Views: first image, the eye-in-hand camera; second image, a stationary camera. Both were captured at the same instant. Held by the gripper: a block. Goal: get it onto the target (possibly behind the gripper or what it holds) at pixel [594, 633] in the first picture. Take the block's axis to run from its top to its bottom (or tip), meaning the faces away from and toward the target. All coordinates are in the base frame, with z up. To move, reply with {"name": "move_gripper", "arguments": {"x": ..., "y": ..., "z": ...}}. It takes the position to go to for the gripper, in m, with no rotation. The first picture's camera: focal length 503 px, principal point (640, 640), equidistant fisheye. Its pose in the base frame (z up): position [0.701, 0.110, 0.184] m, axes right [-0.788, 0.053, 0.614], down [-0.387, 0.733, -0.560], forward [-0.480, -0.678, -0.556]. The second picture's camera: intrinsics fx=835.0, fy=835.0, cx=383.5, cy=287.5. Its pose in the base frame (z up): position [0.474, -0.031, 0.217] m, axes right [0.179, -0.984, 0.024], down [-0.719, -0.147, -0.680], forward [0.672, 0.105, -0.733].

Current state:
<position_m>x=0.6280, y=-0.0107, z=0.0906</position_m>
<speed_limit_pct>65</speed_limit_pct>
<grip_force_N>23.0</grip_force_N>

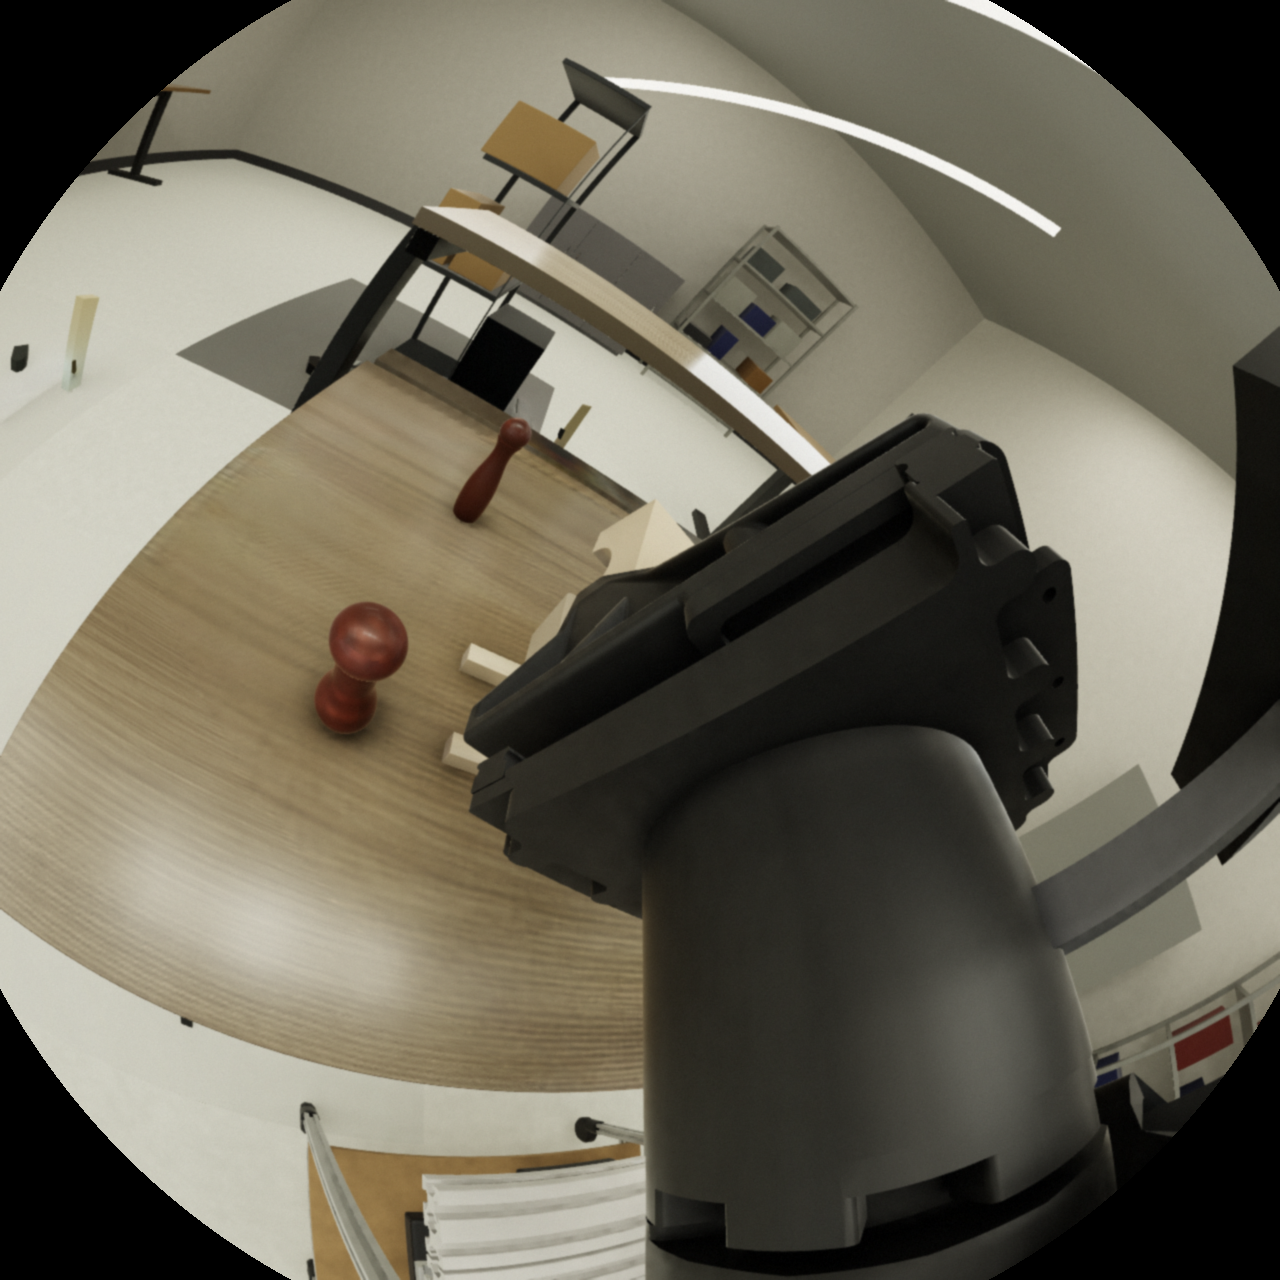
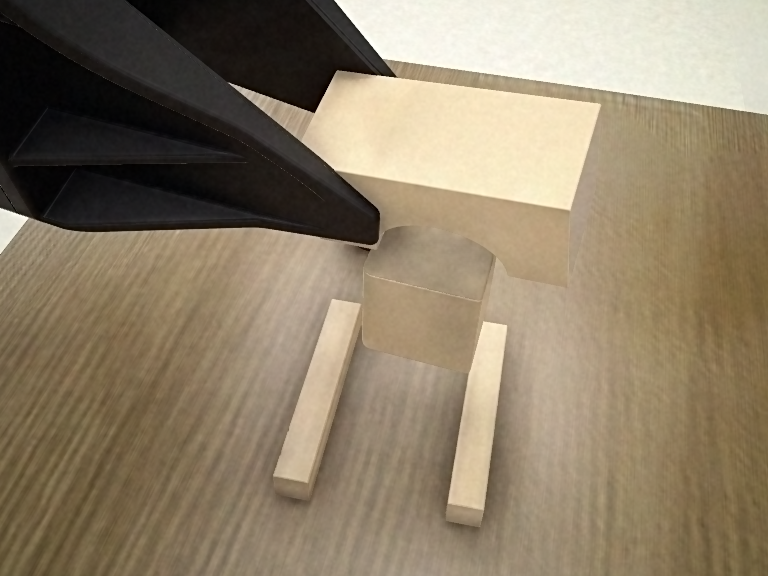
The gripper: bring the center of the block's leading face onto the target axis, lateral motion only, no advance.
{"name": "move_gripper", "arguments": {"x": 0.6263, "y": -0.0063, "z": 0.0906}}
